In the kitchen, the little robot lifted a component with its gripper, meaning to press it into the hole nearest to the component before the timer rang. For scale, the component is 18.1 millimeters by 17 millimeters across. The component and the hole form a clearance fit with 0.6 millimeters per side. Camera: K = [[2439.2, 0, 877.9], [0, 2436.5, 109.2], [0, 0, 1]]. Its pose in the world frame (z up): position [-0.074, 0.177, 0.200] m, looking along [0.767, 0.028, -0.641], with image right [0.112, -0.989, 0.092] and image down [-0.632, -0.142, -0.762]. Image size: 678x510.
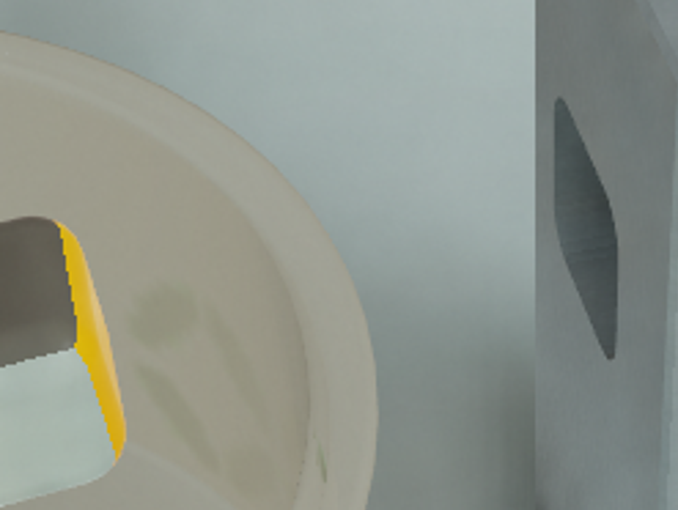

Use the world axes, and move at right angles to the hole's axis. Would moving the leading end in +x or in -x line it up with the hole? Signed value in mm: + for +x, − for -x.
2
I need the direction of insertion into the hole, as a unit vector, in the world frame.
[0.47, -0.88, 0.00]
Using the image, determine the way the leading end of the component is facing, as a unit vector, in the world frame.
[0.46, -0.89, 0.10]
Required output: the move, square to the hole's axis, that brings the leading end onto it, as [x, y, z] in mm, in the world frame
[2.3, 1.2, -0.7]
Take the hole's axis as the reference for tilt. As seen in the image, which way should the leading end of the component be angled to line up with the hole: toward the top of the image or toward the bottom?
bottom
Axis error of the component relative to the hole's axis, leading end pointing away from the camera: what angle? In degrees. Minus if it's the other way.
-4
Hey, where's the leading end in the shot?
(104, 336)
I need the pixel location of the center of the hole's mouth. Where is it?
(584, 228)
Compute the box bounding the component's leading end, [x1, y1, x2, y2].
[70, 200, 138, 474]
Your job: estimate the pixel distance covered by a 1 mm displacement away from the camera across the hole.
2.5
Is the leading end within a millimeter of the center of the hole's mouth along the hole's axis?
no
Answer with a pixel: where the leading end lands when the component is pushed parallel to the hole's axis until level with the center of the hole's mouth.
(593, 241)
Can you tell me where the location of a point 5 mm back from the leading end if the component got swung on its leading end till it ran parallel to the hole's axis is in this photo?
(37, 349)
